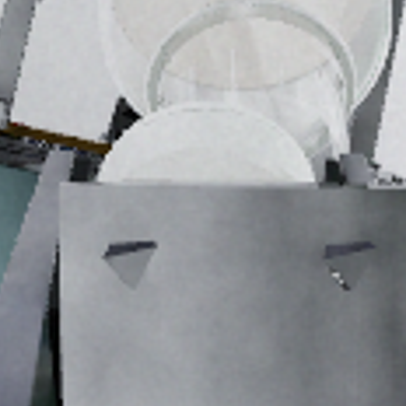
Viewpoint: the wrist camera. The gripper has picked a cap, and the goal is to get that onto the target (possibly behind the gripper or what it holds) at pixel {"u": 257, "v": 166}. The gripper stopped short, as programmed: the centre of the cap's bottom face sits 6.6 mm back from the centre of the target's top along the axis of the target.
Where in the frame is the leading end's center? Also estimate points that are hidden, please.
(205, 201)
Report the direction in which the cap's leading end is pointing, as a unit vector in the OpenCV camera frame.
[-0.07, -0.46, 0.89]
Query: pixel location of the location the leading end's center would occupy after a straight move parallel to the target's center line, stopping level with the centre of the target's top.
(204, 176)
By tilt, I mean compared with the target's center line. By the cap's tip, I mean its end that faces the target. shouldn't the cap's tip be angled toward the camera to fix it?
yes
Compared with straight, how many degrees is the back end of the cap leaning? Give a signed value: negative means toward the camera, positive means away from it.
-13.1°
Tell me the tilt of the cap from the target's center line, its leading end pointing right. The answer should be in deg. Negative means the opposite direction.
-0.9
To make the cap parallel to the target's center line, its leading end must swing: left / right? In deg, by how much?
0.9° right
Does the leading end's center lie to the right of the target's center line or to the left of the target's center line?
left
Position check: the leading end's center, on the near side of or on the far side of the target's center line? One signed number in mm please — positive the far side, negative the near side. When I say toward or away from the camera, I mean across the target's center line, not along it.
2
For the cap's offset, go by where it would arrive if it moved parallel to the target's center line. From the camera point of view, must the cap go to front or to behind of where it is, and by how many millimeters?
To front, 2 mm
